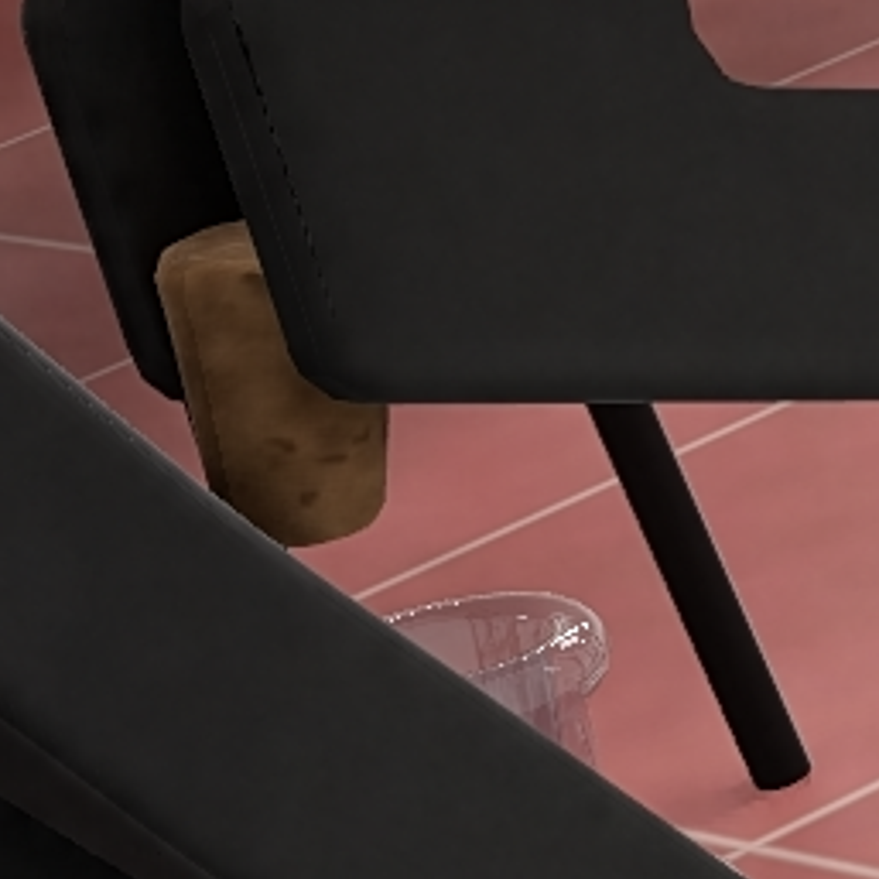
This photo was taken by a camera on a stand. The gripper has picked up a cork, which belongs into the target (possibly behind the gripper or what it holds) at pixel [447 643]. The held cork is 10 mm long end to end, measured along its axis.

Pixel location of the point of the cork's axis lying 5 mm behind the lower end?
(290, 382)
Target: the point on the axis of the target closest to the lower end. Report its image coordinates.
(405, 473)
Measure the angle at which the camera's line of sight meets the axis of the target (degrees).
73°
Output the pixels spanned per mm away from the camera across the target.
9.0
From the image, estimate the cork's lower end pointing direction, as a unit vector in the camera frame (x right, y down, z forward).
[0.04, 0.94, 0.34]
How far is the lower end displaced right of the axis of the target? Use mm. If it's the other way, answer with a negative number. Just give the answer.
-4
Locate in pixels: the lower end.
(300, 533)
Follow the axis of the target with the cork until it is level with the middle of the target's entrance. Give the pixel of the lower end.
(344, 705)
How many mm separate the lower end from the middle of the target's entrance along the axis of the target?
6 mm
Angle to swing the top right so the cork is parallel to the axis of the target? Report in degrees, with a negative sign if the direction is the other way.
-10
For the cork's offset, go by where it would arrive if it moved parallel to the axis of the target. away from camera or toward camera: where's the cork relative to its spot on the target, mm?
toward camera, 4 mm
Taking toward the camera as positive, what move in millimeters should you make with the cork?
-4 mm
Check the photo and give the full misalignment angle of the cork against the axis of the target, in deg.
10°
